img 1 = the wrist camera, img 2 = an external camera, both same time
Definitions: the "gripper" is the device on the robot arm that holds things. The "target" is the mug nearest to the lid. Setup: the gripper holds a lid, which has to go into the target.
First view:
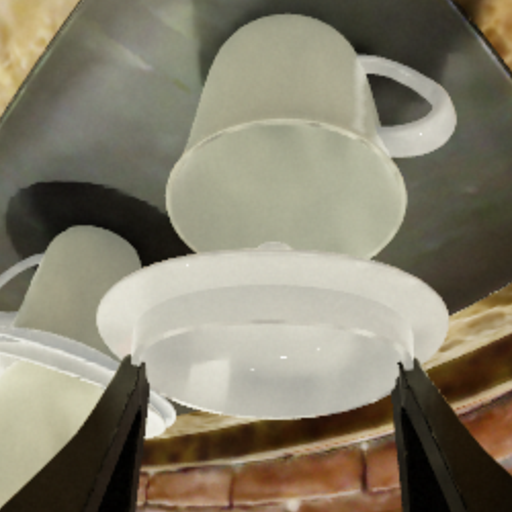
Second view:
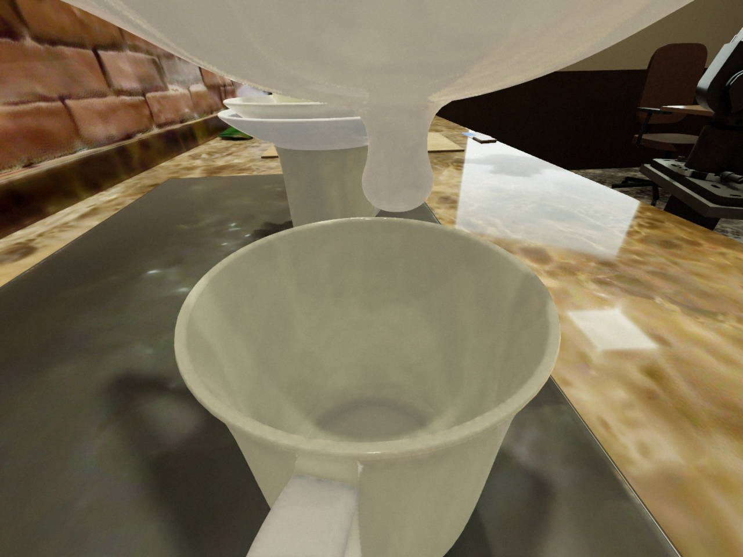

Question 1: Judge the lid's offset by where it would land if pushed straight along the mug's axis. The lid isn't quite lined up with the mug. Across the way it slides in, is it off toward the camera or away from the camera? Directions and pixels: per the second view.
toward

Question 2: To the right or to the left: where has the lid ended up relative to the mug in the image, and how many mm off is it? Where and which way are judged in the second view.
To the right, 7.2 mm

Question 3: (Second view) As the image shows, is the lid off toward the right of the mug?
Yes
